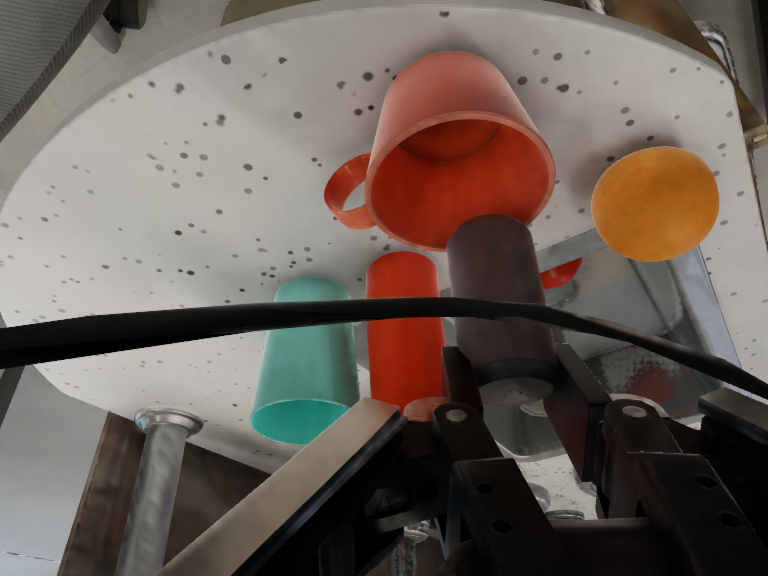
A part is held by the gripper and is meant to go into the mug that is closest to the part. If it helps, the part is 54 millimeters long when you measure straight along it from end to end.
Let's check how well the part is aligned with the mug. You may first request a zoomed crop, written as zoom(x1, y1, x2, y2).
zoom(250, 0, 690, 440)
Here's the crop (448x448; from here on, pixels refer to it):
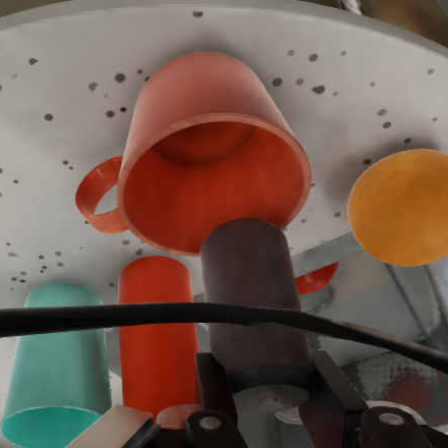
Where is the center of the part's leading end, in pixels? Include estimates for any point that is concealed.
(241, 239)
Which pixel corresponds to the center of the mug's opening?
(212, 195)
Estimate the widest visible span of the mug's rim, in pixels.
181
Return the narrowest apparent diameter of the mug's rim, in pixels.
130
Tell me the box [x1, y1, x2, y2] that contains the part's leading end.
[203, 215, 280, 261]
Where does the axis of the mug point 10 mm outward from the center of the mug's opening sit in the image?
(216, 219)
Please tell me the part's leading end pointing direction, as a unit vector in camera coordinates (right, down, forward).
[-0.03, -0.85, 0.52]
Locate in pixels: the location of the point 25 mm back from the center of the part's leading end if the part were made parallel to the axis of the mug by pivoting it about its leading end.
(253, 302)
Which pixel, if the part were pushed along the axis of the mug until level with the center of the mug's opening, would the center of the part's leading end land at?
(240, 232)
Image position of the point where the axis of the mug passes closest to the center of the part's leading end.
(213, 203)
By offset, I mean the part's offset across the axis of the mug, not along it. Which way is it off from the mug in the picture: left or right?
Right
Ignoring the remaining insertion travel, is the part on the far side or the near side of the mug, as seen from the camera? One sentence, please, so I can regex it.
It is on the far side.
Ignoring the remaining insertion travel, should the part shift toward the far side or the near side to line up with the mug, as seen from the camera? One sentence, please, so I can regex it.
It should shift toward the near side.
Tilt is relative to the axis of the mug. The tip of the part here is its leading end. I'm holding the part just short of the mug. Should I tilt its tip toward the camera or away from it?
Away from the camera.
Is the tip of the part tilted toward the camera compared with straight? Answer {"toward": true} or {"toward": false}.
{"toward": true}
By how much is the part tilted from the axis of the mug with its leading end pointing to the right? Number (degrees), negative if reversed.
1
